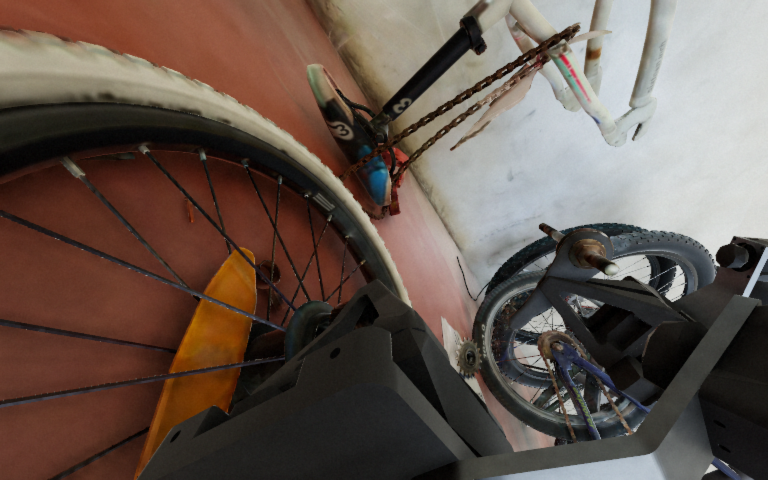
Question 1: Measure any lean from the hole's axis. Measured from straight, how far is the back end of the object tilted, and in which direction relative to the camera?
9.2°, toward the camera
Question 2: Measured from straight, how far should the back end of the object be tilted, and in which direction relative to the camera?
9.2°, away from the camera
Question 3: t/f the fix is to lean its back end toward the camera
false
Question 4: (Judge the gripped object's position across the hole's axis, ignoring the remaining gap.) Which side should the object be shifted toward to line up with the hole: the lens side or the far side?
the lens side
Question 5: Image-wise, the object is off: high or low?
High
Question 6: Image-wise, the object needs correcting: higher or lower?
Lower
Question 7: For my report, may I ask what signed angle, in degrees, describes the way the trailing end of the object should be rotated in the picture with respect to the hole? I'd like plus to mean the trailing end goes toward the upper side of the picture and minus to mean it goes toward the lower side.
+3.3°
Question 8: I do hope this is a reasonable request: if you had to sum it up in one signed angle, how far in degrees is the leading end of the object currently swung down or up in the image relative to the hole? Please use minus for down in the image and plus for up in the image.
+3.3°
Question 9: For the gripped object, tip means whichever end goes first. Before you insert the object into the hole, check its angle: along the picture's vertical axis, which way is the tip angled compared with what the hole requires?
Up
